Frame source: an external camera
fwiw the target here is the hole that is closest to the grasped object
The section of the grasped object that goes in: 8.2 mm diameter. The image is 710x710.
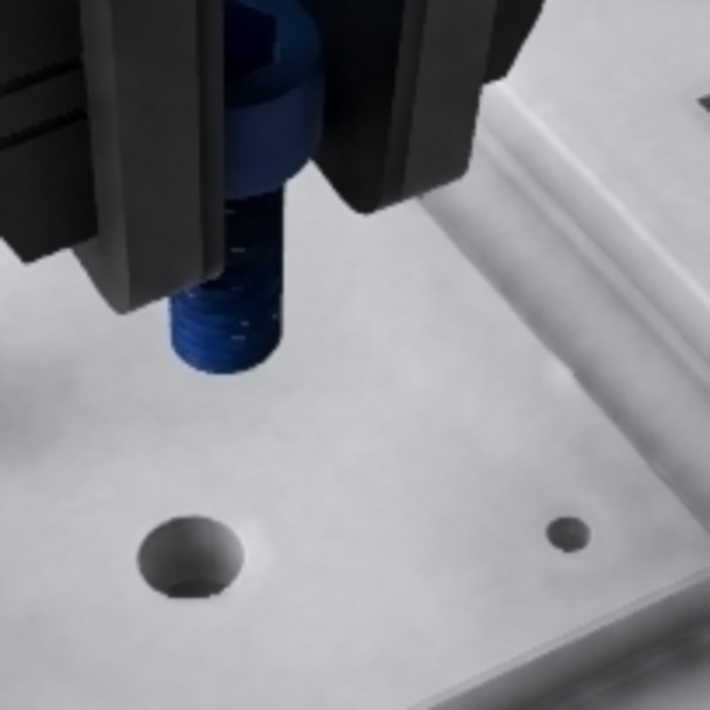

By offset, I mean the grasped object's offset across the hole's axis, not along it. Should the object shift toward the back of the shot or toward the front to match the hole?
Toward the back

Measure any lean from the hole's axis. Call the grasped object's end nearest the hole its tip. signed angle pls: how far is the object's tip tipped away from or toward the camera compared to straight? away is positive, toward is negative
+4°

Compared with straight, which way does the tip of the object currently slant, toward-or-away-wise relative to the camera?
Away from the camera

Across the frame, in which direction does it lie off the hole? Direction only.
right

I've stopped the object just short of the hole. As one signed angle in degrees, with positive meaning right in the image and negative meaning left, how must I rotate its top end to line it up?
-2°
